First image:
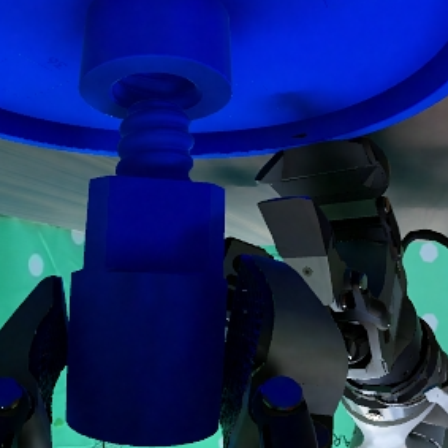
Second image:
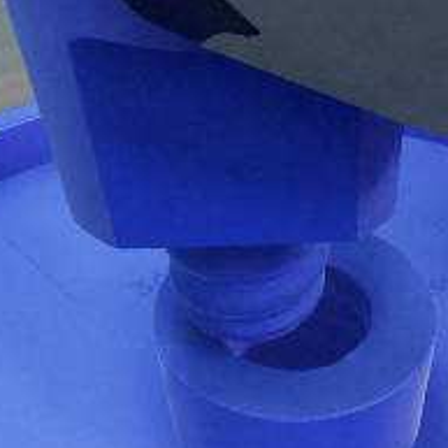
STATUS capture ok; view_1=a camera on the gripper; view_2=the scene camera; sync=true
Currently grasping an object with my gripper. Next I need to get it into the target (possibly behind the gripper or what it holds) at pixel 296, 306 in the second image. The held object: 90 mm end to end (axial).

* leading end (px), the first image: [157, 110]
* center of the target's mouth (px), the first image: [156, 95]
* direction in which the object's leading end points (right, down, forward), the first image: [0.05, -1.00, 0.07]
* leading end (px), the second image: [250, 305]
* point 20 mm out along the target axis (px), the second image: [295, 200]
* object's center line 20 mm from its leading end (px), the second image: [240, 195]
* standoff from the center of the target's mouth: 1.7 mm
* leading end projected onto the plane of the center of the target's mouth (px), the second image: [251, 313]
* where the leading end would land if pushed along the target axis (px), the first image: [157, 105]
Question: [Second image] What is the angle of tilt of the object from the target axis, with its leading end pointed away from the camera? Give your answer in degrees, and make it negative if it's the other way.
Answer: -0.8
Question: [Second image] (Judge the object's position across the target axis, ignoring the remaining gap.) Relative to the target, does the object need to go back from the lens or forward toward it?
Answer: Back from the lens, 1.2 mm.
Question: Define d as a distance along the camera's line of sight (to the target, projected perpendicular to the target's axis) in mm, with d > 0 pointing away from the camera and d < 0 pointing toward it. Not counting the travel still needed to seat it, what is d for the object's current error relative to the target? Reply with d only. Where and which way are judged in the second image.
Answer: -1.2
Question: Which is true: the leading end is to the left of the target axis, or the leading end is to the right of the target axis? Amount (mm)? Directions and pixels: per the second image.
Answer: left, 6.9 mm
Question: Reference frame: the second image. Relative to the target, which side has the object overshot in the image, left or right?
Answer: Left
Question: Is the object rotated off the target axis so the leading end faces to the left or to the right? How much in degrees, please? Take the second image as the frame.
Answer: right, 0.4 degrees
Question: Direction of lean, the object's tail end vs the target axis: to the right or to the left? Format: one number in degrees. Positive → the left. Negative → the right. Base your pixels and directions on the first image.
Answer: +0.8
